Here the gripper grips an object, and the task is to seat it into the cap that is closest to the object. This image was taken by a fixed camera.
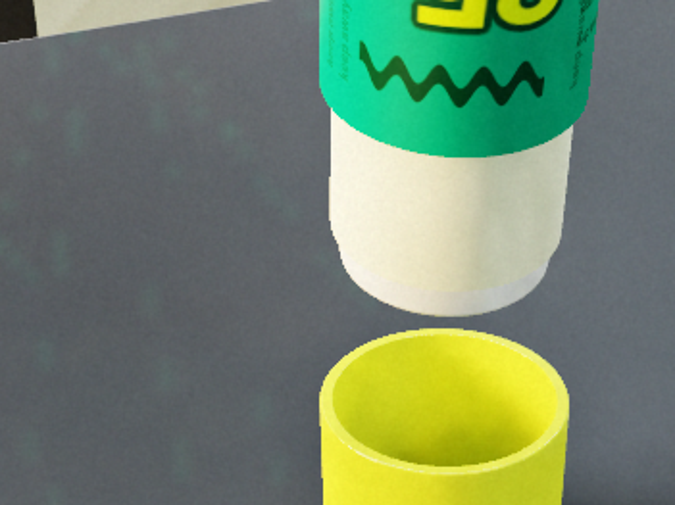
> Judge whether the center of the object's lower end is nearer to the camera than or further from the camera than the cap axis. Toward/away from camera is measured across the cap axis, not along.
Further
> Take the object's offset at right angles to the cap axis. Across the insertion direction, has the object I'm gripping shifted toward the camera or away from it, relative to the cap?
It has shifted away from the camera.
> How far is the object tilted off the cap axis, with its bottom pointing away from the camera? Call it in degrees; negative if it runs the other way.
4.9
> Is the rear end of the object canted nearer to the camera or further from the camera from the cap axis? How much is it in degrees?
Nearer, 4.9°
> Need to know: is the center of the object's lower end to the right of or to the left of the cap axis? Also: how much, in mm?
Left, 0.4 mm
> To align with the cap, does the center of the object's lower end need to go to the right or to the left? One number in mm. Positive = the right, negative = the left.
0.4
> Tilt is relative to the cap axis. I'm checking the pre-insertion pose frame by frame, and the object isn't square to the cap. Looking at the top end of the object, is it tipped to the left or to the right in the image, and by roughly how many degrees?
To the right, about 1.8°
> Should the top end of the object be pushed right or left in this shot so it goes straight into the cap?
Left.
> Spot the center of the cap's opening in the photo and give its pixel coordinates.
[444, 398]
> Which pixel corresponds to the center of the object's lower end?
[444, 254]
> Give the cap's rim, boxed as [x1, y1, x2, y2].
[331, 334, 557, 467]
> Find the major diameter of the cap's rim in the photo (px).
225 px
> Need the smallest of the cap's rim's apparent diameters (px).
132 px
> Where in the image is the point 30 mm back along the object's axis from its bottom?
[457, 29]
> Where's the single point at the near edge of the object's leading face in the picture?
[442, 320]
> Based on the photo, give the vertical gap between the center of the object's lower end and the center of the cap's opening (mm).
18.2 mm
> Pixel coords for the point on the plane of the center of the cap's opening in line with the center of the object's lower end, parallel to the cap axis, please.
[441, 380]
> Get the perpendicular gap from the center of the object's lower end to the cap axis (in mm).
3.8 mm
